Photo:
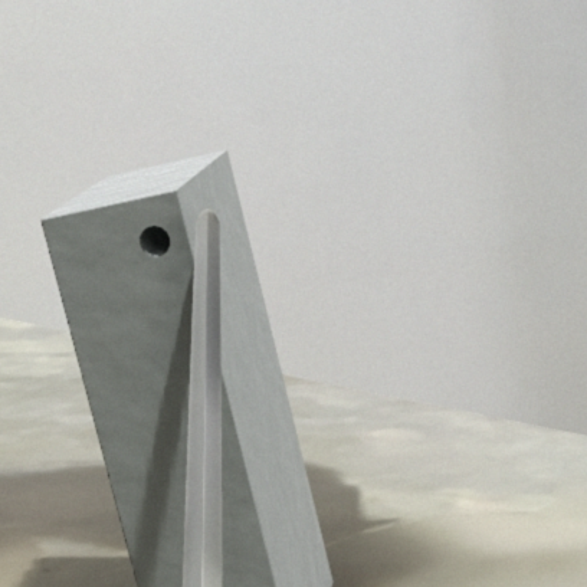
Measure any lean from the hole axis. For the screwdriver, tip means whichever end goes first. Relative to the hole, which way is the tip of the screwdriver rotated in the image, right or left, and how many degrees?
Left, 10.5 degrees
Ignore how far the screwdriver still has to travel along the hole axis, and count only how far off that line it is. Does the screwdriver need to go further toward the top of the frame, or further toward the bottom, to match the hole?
Further toward the bottom
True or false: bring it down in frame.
True
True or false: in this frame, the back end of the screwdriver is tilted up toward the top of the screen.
False
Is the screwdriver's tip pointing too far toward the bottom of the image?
No
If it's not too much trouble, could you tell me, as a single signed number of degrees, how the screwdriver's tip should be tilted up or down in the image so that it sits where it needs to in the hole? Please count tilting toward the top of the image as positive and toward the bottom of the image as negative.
-7.9°
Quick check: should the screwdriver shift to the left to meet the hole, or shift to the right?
It should shift to the left.
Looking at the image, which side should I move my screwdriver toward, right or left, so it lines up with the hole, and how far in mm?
Left, 9.7 mm
